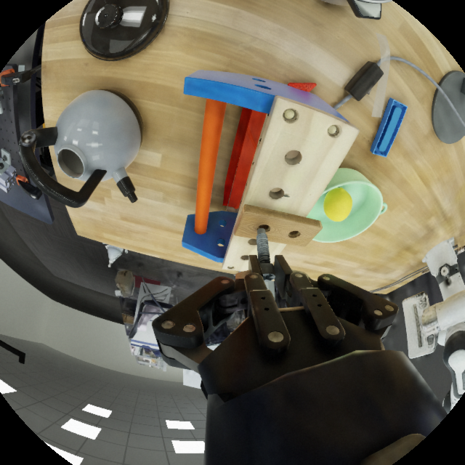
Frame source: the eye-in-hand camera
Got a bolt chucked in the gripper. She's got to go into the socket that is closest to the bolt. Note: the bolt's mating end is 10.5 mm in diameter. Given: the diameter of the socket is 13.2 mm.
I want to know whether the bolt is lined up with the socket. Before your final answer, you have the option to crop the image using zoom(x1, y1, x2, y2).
zoom(200, 190, 300, 290)
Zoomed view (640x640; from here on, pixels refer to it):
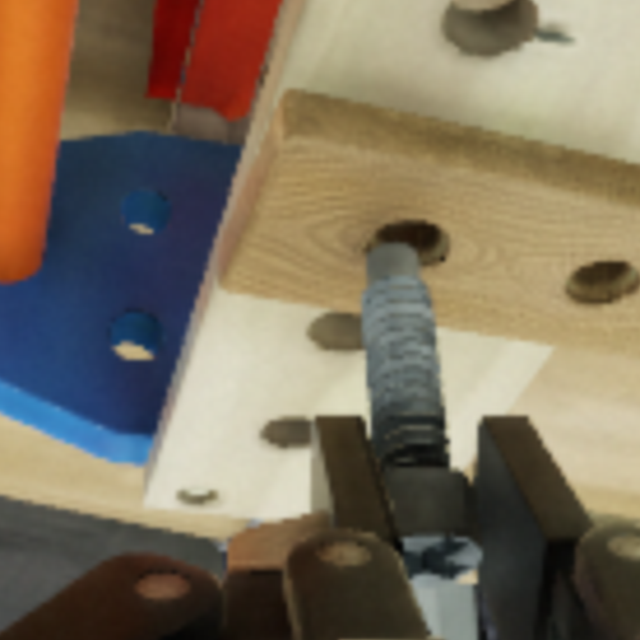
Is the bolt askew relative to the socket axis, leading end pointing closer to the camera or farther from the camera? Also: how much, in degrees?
Farther, 1°
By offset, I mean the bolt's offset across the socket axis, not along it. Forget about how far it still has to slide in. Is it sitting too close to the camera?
Yes
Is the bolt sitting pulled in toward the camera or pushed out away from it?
Pulled in toward the camera, 2 mm.
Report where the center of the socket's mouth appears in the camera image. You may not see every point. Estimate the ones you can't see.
(408, 248)
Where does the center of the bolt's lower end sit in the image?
(391, 257)
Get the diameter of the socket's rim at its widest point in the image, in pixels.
82 px
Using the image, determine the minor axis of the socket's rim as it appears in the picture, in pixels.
50 px
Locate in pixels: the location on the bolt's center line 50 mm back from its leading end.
(419, 548)
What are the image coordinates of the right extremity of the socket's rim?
(449, 244)
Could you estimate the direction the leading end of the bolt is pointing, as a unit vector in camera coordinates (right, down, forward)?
[0.01, -0.79, 0.61]
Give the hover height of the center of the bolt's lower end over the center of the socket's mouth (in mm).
3 mm
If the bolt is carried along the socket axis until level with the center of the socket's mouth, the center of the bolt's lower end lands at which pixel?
(390, 241)
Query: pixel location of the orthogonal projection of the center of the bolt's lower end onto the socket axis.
(409, 263)
